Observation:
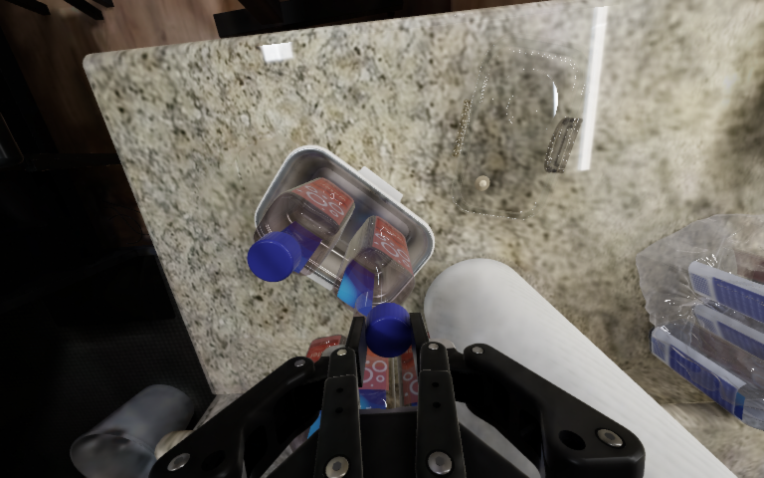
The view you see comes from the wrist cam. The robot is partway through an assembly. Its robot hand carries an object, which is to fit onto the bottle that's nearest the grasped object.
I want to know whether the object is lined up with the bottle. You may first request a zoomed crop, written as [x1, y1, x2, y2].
[330, 250, 440, 360]
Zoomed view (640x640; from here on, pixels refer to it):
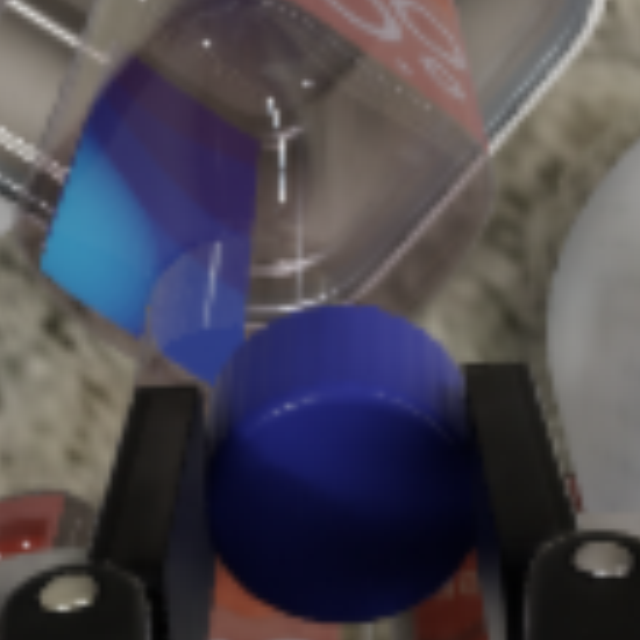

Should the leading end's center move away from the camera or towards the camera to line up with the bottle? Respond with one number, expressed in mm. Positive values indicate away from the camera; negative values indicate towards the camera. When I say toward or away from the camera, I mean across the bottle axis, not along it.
3.9

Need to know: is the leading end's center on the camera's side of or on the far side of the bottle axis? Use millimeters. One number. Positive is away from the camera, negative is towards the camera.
-3.9

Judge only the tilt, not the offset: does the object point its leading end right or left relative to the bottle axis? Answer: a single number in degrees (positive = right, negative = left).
-0.1

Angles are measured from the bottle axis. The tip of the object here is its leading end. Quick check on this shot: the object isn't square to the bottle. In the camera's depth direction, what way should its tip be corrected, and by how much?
Toward the camera, 3.2°

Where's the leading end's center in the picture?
(340, 423)

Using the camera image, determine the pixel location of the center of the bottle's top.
(235, 416)

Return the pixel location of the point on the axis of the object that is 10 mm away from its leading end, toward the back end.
(341, 475)

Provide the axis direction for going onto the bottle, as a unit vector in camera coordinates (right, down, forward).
[0.01, -0.32, 0.95]

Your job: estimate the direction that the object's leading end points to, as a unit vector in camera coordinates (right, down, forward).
[0.01, -0.27, 0.96]

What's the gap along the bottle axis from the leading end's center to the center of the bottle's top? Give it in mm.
5.9 mm

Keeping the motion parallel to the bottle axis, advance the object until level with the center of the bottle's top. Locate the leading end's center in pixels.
(339, 392)

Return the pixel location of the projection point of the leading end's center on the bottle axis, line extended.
(232, 447)

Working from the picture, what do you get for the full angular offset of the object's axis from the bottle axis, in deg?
3.2
